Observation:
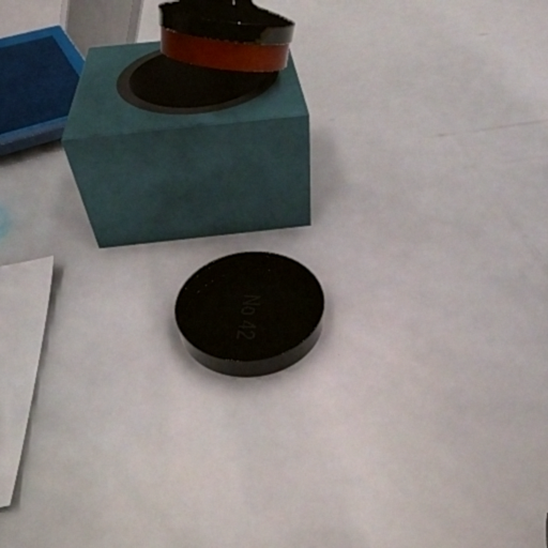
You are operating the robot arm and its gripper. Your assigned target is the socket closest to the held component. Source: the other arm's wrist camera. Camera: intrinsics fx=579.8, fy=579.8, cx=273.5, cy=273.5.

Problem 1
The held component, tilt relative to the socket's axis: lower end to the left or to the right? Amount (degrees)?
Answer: 12° left
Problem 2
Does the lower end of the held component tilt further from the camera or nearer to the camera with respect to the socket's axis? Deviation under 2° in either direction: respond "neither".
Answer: nearer
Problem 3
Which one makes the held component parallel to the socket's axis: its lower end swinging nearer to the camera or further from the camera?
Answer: further
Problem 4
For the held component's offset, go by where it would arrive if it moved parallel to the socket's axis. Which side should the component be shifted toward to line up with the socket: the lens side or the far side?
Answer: the far side
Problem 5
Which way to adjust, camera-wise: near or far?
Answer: Far.
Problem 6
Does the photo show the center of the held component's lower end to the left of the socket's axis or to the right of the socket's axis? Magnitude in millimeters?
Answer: 11.4 mm right
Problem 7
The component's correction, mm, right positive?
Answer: -11.4 mm
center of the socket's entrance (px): [198, 74]
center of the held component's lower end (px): [224, 57]
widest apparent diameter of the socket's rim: 139 px
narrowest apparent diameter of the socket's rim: 61 px
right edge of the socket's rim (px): [266, 66]
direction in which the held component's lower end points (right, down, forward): [-0.13, 0.86, 0.49]
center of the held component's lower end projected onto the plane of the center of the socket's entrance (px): [227, 81]
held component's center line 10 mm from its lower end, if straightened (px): [221, 31]
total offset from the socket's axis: 15.4 mm
